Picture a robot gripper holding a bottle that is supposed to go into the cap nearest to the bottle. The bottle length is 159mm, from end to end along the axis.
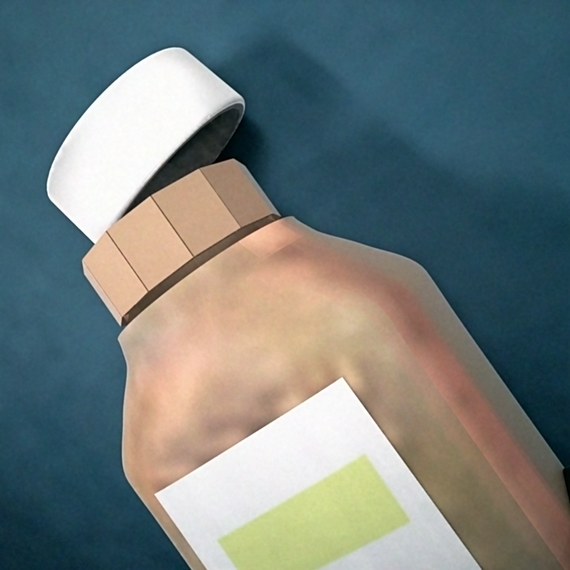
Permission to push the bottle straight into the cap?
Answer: Not yet. Tilt the bottle's rear end 12° up in the image and 6° away from the camera, pivoting on its leading end. Shift the bottle 7 mm up in the image and 11 mm away from the camera. Then push it straight in.
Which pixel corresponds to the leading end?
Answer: (165,219)
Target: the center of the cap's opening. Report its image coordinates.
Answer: (178,179)
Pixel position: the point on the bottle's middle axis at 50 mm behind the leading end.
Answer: (322,441)
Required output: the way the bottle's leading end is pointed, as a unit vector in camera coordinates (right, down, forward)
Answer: [-0.58, -0.81, 0.04]
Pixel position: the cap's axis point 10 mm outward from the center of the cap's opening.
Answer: (215,212)
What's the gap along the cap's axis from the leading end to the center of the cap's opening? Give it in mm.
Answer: 5 mm
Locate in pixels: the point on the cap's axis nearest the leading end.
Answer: (197,196)
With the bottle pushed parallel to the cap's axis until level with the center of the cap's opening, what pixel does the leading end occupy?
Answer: (144,200)
